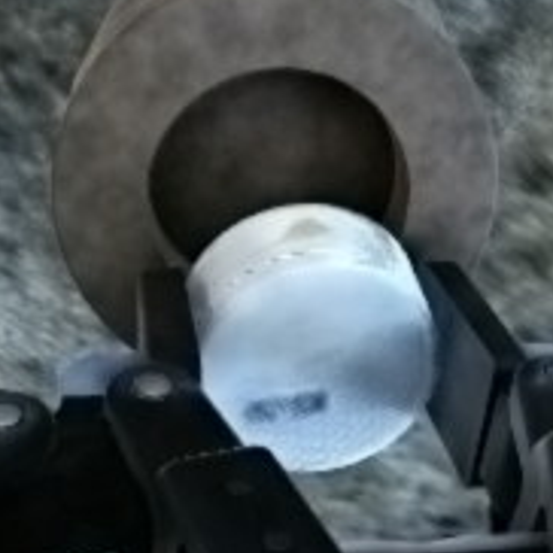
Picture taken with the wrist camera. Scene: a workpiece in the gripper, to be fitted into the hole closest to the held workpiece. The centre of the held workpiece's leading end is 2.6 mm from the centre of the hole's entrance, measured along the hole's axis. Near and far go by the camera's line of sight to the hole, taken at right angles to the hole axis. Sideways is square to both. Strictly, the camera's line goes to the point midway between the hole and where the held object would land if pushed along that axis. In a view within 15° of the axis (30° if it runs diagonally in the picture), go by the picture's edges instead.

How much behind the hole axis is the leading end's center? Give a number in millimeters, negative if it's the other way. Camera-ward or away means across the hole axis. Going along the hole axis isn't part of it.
19.5

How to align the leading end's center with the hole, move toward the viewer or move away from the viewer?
toward

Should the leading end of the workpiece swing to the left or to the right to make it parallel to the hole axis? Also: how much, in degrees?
0 degrees

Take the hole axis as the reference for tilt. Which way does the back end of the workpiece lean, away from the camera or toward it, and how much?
Away from the camera, 6 degrees.

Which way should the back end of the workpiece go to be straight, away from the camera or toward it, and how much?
Toward the camera, 6 degrees.

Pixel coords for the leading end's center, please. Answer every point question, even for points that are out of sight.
(299, 311)

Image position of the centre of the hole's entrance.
(280, 198)

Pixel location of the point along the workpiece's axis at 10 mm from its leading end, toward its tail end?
(308, 344)

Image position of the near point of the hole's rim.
(240, 74)

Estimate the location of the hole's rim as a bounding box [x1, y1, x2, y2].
[147, 68, 410, 317]

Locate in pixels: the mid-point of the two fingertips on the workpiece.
(299, 309)

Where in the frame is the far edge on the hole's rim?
(314, 311)

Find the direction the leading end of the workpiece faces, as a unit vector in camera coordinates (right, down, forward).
[0.03, -0.55, 0.84]

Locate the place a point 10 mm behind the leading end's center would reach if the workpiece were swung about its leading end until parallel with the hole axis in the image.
(307, 339)

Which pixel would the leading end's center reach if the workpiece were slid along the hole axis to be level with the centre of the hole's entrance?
(297, 304)
